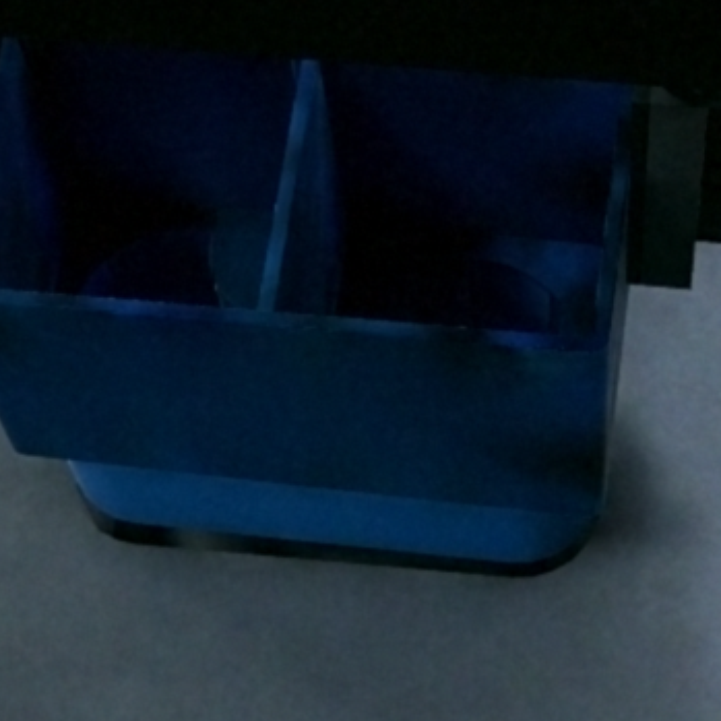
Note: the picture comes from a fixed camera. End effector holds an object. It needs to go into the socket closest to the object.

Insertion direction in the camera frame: [0.16, 0.44, 0.88]
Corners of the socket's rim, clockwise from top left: (160, 87), (649, 111), (591, 584), (62, 537)
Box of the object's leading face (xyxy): [60, 58, 643, 572]
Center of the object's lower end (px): (358, 300)
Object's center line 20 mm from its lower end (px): (344, 216)

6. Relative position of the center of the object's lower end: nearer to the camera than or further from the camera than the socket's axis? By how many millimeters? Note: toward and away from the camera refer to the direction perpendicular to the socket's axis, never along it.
0 mm

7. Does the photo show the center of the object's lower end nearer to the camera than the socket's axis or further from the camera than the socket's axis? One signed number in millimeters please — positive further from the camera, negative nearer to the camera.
0
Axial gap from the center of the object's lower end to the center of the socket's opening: 4 mm

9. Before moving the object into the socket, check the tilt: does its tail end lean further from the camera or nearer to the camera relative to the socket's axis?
Nearer
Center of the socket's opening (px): (361, 320)

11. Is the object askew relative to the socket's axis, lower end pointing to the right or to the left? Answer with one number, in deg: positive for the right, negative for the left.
-2
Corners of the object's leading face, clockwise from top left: (153, 58), (643, 95), (588, 572), (60, 516)
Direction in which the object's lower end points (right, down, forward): [0.11, 0.40, 0.91]
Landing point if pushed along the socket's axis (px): (363, 317)
